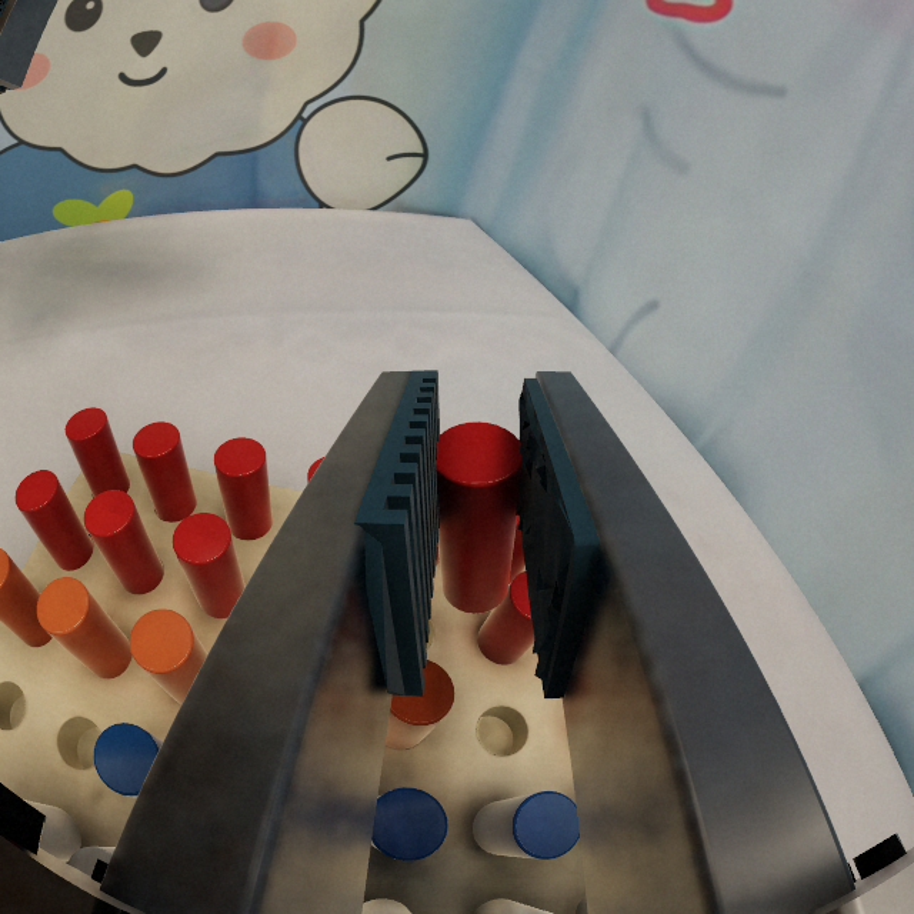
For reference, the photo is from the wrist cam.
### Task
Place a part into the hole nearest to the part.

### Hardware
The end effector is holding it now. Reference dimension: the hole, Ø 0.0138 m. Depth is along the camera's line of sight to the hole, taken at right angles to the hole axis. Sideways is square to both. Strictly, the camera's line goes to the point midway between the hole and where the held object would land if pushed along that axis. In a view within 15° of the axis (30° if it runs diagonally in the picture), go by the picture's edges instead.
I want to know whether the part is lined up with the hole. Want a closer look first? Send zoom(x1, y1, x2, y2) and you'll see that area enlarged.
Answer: zoom(320, 400, 700, 780)
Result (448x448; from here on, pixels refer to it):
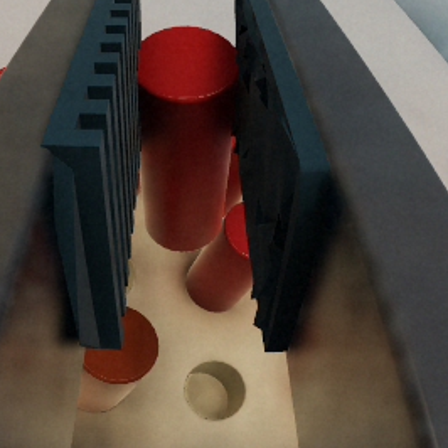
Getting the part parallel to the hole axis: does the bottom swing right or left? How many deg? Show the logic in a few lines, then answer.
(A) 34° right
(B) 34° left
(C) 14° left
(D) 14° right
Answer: Bottom at (183, 219)
30 mm back along its center line: (185, 112)
If it were straight, that would be at (236, 116)
The difference has a component of 49.6 px left
At about 6.99 px/mm, that's 49.6 / 6.99 = 7.1 mm
Its top leans asin(7.1 / 30) = 14° that way, so its bottom points right
Answer: C
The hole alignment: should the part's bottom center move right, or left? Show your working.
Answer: Bottom at (183, 219), hole at (105, 272)
Gap along the axis ≈ 32.2 mm
Pushed straight in, it lands at (147, 284)
Its miss has a component of 43.1 px right
Scale that way ≈ 4.32 px/mm
Offset = 43.1 / 4.32 = 10.0 mm
Answer: left
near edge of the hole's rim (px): (93, 296)
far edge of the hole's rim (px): (117, 248)
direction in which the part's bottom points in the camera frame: [0.02, 0.72, 0.69]
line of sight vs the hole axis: 25°
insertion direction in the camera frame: [-0.23, 0.70, 0.68]
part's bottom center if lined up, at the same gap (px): (131, 202)
